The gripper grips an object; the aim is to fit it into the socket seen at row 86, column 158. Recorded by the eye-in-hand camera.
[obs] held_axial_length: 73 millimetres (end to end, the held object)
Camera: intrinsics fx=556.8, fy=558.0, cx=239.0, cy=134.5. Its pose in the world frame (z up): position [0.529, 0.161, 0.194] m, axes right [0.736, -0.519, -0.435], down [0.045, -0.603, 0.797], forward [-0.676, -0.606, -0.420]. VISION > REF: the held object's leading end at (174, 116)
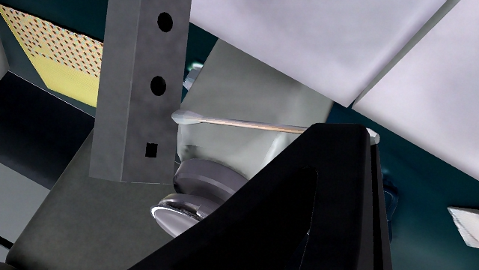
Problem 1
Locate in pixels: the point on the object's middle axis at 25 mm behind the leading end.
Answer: (229, 122)
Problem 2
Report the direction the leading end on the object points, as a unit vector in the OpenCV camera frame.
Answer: [-0.71, -0.09, 0.70]
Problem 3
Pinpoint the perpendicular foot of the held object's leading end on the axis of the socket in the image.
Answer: (161, 85)
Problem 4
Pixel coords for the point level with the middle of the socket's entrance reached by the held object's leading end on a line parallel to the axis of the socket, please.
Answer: (170, 115)
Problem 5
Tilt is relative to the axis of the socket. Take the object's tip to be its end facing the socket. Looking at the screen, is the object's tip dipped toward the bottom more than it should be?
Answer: No
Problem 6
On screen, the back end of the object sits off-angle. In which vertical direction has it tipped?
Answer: Down
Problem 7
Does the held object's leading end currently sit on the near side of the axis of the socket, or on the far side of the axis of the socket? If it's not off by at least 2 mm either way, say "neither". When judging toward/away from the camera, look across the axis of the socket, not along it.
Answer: far side
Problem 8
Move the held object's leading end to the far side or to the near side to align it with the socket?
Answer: near side
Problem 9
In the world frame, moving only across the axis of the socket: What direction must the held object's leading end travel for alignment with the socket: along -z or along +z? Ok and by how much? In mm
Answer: 4.1 mm -z
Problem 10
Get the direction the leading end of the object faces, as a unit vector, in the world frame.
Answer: [-1.00, 0.00, -0.06]
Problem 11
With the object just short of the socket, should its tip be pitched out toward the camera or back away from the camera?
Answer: Out toward the camera
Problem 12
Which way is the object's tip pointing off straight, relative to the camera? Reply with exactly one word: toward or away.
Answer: away
